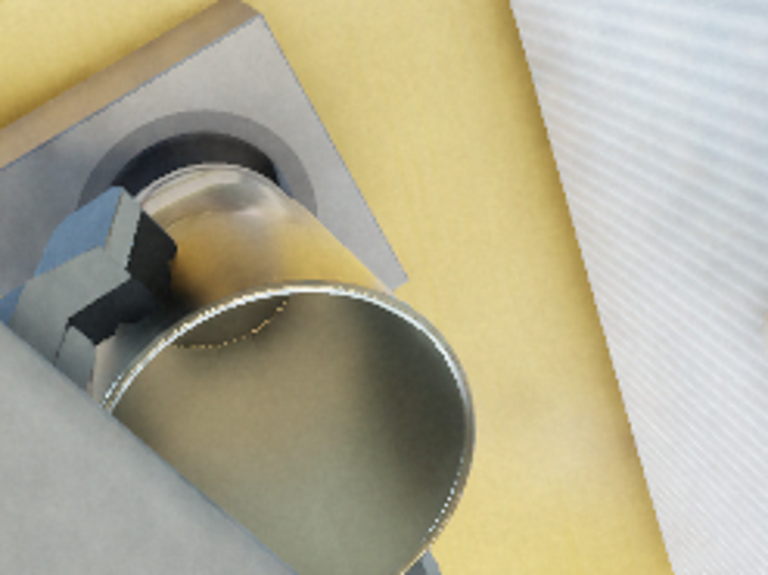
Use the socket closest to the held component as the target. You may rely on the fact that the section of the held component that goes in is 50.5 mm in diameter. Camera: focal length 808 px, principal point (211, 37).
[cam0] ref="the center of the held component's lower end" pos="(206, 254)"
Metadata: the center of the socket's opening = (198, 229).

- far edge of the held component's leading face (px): (237, 333)
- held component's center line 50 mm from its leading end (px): (255, 384)
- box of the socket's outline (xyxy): [96, 131, 296, 323]
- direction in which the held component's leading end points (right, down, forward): [-0.18, -0.21, 0.96]
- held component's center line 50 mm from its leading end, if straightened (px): (252, 373)
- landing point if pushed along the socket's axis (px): (197, 231)
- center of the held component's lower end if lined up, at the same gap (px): (207, 252)
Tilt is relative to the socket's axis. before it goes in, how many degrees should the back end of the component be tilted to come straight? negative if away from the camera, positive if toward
+3°
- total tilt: 3°
